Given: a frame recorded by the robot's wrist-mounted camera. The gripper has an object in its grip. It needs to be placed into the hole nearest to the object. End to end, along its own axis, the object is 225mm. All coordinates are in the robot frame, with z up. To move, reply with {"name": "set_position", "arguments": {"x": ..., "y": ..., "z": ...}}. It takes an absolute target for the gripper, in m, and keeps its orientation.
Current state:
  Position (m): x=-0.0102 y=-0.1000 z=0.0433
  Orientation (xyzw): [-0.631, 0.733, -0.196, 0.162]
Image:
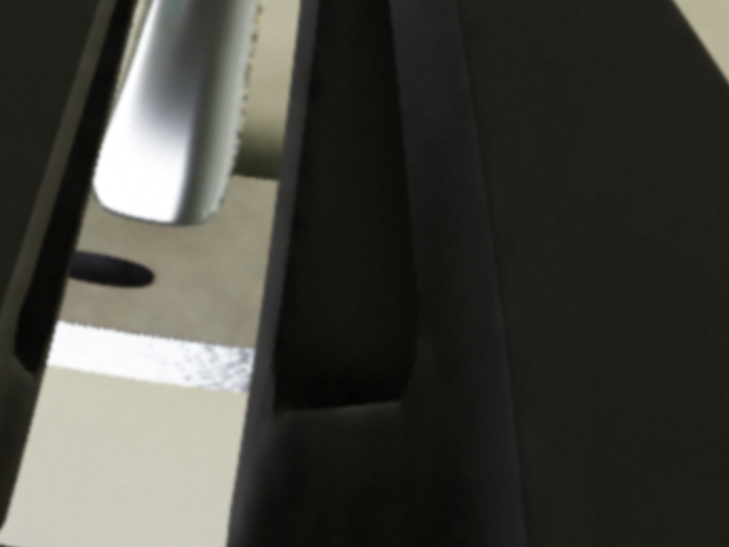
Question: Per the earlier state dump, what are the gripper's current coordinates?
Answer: x=-0.0102 y=-0.1000 z=0.0433

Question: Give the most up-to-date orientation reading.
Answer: [-0.631, 0.733, -0.196, 0.162]
